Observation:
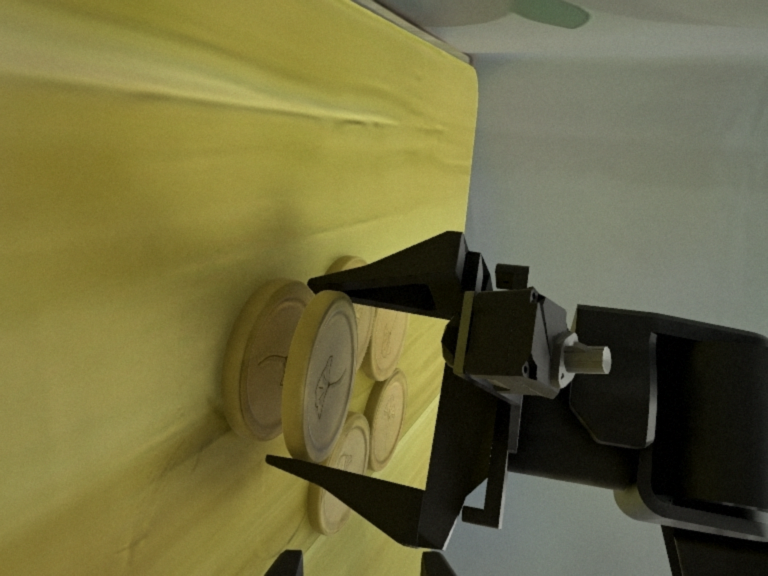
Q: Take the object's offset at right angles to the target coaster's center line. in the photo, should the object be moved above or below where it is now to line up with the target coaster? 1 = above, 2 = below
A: 1

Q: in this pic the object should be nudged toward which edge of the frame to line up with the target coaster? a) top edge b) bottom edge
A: a

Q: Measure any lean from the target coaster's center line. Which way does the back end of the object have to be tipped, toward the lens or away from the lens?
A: Toward the lens

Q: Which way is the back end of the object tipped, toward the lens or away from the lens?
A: Away from the lens

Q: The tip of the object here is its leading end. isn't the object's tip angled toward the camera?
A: yes

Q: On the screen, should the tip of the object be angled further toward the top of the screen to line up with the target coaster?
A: Yes

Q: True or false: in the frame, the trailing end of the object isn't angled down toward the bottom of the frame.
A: True

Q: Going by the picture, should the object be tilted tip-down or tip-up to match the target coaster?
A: tip-up

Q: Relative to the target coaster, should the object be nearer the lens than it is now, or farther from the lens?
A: Farther

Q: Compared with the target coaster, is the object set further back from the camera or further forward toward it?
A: Further forward
